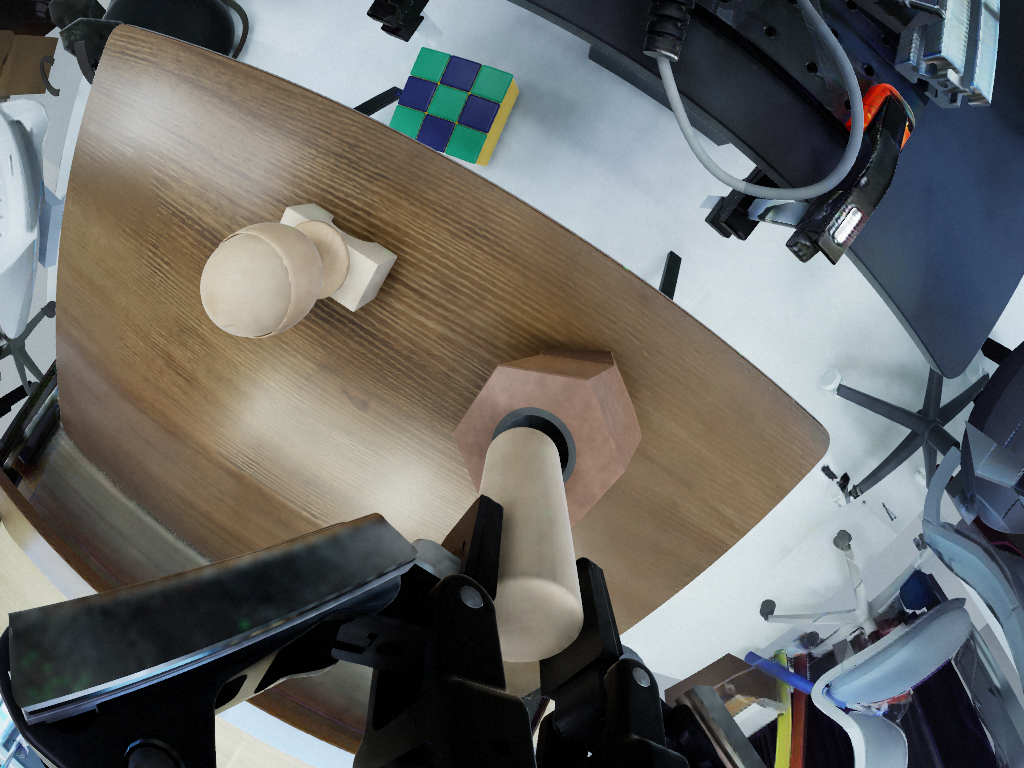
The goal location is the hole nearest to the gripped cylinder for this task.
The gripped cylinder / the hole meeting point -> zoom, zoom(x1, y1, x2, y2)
zoom(290, 300, 670, 680)
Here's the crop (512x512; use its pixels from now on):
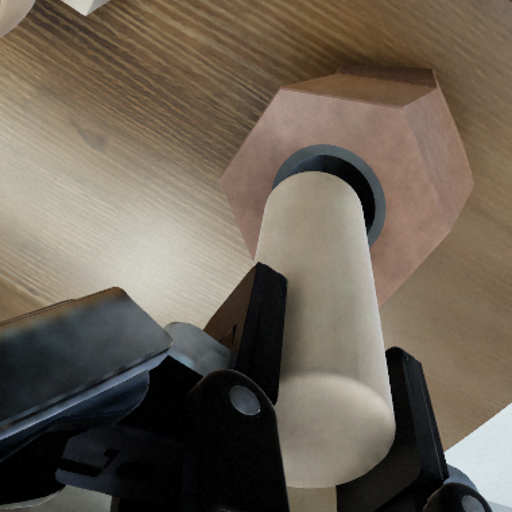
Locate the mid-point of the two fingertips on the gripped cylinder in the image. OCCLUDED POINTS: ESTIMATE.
(312,340)
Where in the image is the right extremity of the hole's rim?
(375,210)
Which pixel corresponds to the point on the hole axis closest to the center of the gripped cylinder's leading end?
(314,214)
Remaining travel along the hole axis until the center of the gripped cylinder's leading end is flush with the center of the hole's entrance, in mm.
10.6 mm
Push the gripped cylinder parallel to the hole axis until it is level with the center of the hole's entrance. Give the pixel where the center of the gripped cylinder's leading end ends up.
(326,206)
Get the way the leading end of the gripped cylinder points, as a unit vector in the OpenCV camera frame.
[0.03, -0.27, 0.96]
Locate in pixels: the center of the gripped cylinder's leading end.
(313,216)
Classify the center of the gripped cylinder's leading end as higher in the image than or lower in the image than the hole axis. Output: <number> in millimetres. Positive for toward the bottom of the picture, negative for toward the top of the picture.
0.6
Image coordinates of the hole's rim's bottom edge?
(326,251)
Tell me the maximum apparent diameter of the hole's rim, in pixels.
101
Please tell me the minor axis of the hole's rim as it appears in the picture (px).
90
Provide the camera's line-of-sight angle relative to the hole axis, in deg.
27
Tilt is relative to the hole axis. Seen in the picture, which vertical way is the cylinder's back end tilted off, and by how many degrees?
Down, 7°
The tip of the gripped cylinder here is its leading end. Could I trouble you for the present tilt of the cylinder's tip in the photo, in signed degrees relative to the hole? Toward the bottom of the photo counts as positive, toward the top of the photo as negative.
-7°
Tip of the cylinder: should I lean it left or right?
Right.
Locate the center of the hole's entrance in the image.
(326,204)
